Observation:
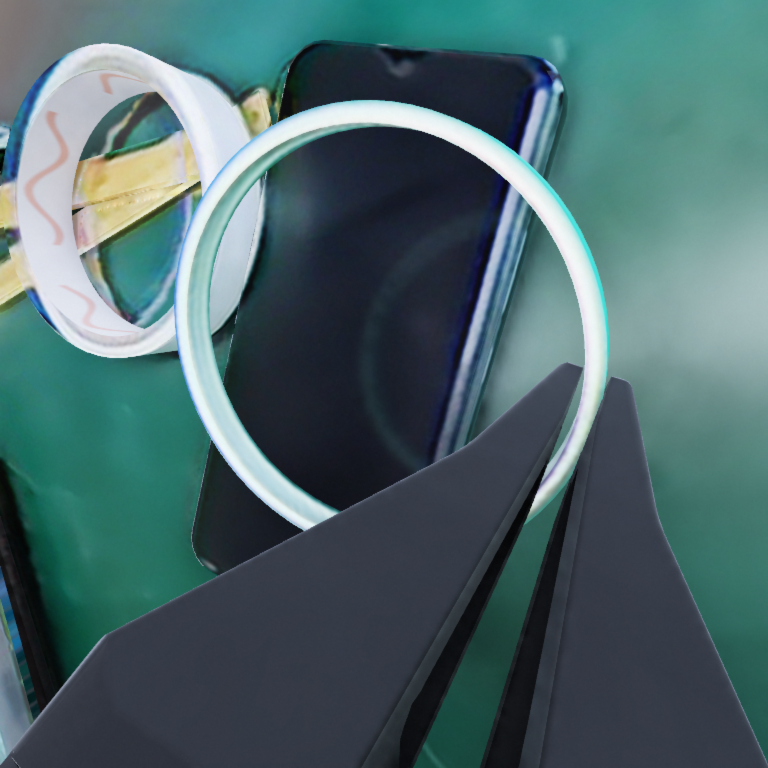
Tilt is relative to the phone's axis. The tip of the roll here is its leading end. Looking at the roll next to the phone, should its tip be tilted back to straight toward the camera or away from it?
Its tip should be tilted back toward the camera.
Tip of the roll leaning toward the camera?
No
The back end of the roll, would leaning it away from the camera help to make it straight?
Yes
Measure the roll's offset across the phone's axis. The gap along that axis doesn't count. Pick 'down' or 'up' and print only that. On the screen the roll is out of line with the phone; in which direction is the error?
up
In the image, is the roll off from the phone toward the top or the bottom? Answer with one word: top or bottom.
top
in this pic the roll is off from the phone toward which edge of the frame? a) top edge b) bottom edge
a
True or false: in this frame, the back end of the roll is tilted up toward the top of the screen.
False
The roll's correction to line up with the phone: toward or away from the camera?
Away
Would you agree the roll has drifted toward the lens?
Yes
